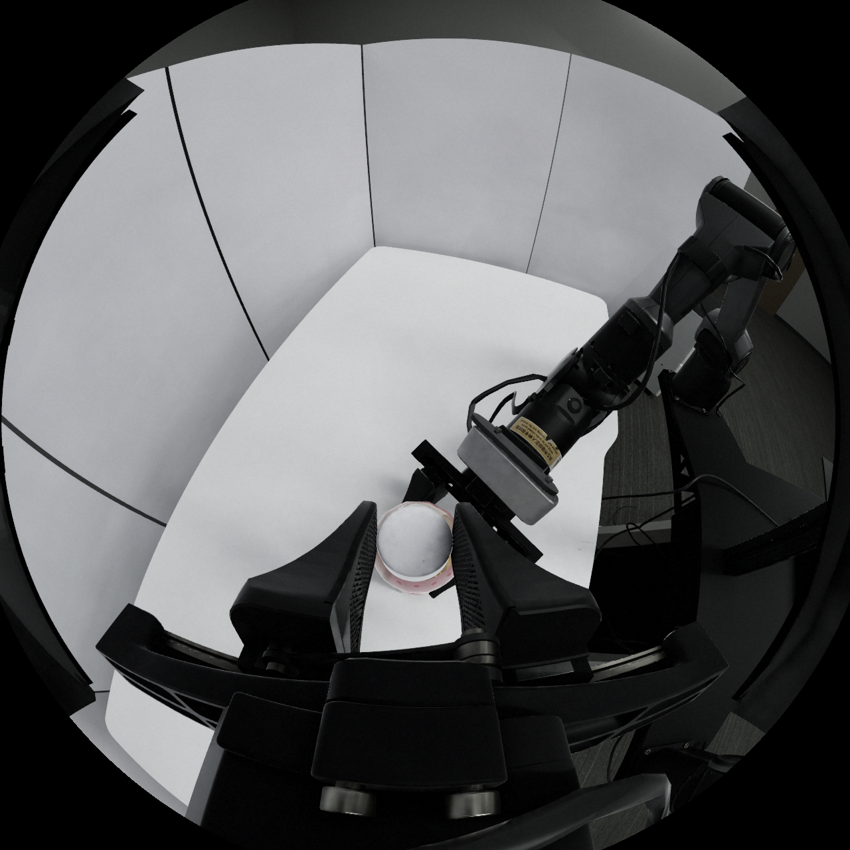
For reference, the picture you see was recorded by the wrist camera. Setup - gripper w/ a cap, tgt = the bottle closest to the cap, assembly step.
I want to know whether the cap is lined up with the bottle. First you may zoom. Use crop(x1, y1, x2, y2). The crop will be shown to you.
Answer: crop(300, 470, 470, 640)
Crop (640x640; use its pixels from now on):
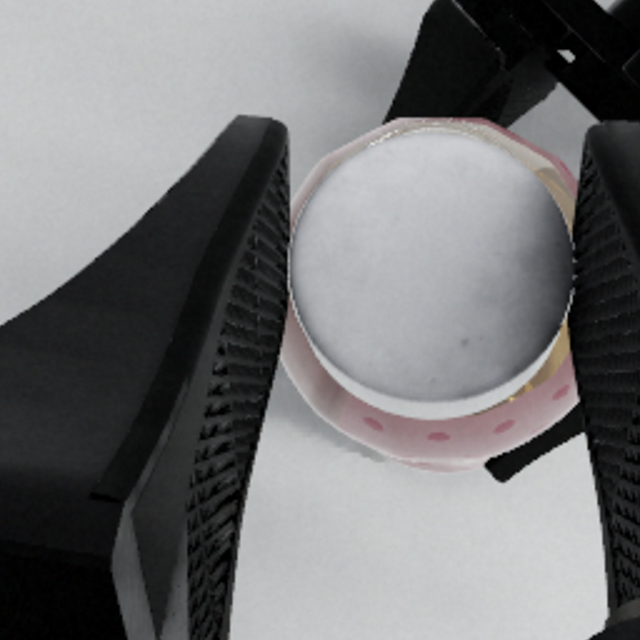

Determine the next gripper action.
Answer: Swing the cap's top 5 deg toward the bottom of the picture, pivoting on its leading end. Shift the cap 14.8 mm toward the top of the picture. Then slide it straight on.
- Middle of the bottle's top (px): (434, 208)
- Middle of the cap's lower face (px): (432, 290)
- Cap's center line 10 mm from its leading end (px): (431, 266)
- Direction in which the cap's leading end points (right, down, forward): [-0.02, 0.60, 0.80]
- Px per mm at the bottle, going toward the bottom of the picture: 7.2
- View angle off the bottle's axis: 14 deg

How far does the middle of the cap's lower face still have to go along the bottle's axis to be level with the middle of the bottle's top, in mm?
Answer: Hard to tell from nearly end-on: about 13 to 30 mm. A side view would settle it.
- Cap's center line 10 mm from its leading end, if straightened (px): (430, 274)
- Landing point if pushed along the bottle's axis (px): (435, 317)
